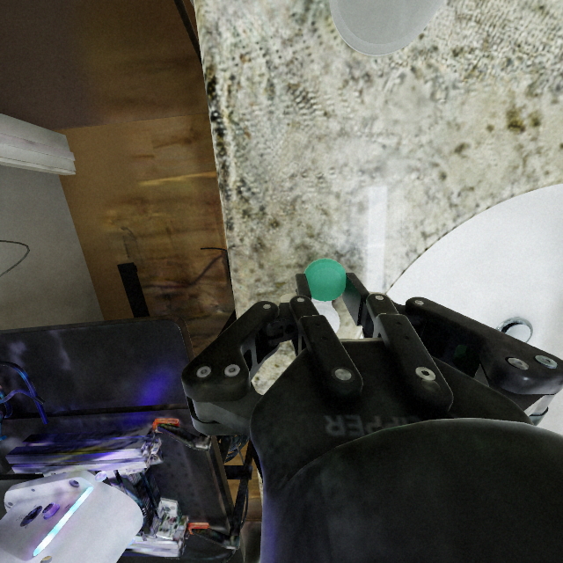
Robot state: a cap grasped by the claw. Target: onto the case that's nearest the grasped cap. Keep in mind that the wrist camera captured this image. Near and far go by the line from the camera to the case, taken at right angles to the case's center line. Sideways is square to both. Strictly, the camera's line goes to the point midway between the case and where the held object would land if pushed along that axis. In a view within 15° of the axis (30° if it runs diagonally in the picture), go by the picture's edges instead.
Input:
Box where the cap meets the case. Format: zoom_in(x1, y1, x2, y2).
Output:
zoom_in(270, 230, 370, 330)
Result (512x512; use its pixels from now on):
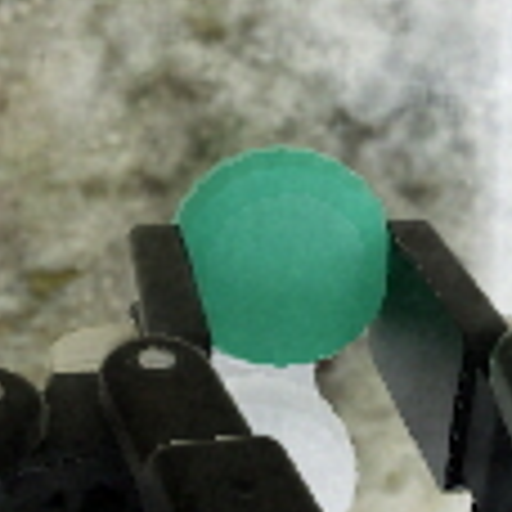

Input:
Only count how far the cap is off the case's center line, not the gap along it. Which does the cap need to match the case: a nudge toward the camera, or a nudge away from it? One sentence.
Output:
It needs a nudge away from the camera.

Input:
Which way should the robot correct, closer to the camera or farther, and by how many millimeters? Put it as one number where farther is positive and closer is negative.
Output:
+7.2 mm

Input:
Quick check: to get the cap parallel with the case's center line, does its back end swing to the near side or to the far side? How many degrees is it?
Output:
far side, 1°

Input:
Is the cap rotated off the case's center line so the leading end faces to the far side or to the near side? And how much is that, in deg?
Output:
far side, 1°

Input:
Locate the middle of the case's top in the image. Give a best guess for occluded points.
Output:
(269, 288)

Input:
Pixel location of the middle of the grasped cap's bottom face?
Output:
(275, 252)

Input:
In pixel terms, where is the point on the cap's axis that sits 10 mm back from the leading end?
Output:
(285, 271)

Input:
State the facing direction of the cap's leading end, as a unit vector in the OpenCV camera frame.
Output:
[0.05, -0.27, 0.96]

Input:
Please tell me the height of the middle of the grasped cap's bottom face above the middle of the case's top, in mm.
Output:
6.9 mm

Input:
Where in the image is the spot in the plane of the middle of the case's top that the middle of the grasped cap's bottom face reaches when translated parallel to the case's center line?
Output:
(270, 239)

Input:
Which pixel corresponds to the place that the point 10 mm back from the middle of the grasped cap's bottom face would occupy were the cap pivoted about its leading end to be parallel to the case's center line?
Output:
(284, 272)
